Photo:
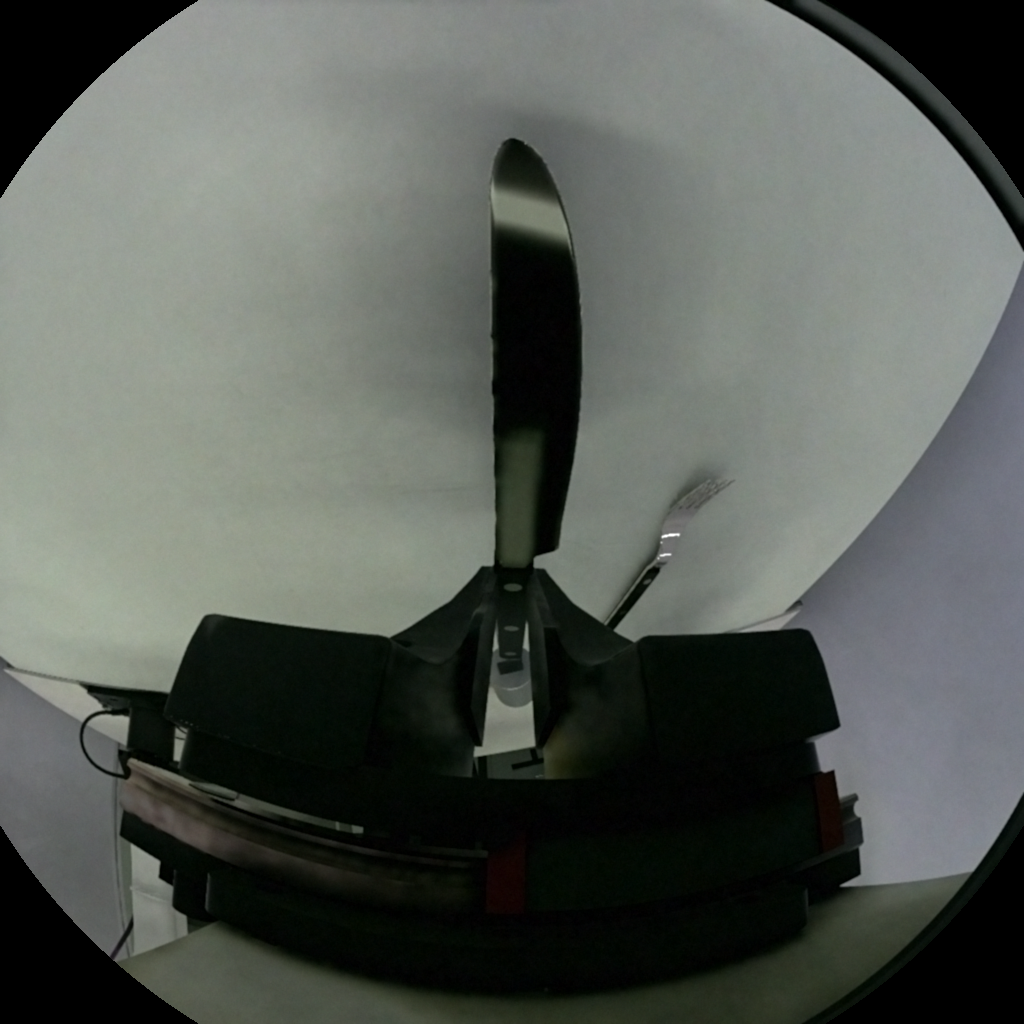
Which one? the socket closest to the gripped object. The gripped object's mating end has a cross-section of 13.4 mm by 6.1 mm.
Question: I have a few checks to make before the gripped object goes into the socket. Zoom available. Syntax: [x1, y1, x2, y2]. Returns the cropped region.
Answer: [470, 610, 570, 710]
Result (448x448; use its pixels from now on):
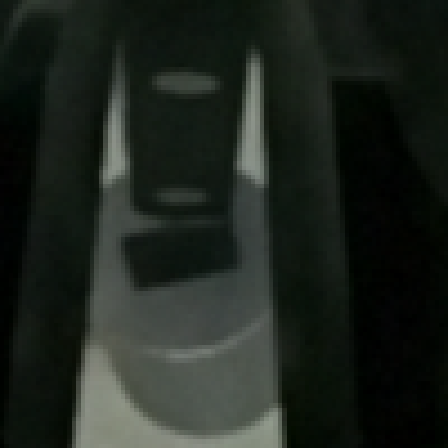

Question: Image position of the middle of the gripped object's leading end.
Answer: (181, 201)

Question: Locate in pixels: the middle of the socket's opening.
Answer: (180, 252)

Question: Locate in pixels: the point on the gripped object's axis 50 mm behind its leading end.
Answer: (187, 82)

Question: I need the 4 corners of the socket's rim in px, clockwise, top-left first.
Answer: (115, 236), (232, 209), (246, 267), (128, 294)

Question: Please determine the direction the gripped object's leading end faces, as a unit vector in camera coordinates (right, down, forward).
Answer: [-0.02, 0.56, 0.83]

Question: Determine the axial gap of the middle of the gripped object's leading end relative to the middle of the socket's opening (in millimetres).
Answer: 2.2 mm

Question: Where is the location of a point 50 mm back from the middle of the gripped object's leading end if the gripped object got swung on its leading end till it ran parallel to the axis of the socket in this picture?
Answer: (140, 34)

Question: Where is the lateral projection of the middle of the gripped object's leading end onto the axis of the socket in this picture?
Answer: (179, 246)

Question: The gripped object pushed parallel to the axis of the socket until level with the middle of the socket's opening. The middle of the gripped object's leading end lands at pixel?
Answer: (182, 207)

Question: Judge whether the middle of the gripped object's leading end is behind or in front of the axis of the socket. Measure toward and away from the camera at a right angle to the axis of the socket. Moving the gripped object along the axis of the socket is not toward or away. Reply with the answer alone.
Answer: Behind

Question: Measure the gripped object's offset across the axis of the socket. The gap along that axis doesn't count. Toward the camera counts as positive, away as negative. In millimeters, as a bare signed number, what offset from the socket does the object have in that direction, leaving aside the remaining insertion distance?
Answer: -6.1

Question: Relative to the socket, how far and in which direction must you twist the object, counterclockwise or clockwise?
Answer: Twist it 14° counterclockwise.

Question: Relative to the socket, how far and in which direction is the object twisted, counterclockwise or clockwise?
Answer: It's twisted 14° clockwise.

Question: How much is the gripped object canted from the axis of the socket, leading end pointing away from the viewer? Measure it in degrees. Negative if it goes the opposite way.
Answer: 8

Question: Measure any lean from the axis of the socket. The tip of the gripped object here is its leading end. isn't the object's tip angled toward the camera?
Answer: no

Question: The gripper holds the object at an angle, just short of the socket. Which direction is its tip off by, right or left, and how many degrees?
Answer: Left, 4 degrees

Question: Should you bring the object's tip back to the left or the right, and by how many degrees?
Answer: The right, 4°

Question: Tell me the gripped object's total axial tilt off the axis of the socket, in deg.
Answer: 9°
